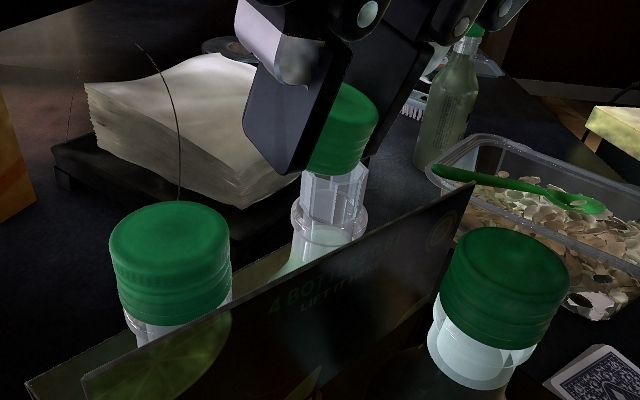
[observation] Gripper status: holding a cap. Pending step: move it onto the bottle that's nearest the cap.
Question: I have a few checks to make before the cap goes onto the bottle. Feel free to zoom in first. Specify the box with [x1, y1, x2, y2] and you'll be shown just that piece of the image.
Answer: [210, 40, 390, 220]
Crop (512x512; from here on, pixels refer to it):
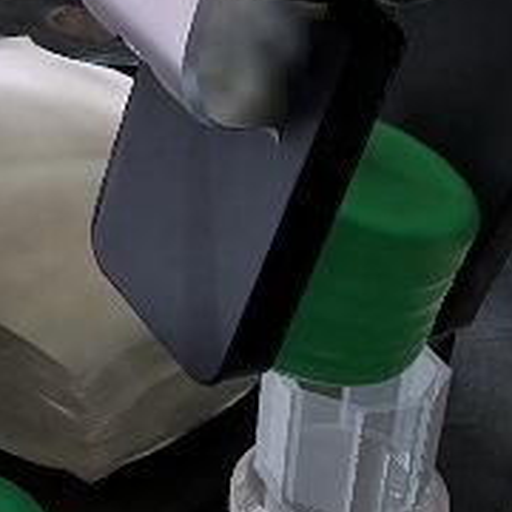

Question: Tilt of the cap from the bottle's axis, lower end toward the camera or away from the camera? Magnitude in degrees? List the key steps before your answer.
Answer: If it were straight, the cap would be seen about 63° from end-on
It's seen about 58° from end-on
Its back end leans 63 - 58 = 5° toward the camera, so its lower end points away from the camera
Answer: away, 5 degrees

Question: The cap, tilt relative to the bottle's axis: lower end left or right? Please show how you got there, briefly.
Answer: Lower end at [300, 315]
10 mm back along its center line: [333, 234]
If it were straight, that would be at [309, 224]
The difference has a component of 25.6 px right
At about 10.22 px/mm, that's 25.6 / 10.22 = 2.5 mm
Its back end leans asin(2.5 / 10) = 14° that way, so its lower end points left
Answer: left

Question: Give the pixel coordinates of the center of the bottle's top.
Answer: [357, 364]

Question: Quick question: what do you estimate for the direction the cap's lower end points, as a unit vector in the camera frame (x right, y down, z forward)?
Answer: [-0.33, 0.71, 0.62]

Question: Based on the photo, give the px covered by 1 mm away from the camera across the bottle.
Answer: 4.6

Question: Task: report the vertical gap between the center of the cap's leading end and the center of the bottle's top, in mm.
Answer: 5.9 mm

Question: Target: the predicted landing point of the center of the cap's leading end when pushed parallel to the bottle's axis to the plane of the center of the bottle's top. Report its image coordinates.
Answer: [295, 365]
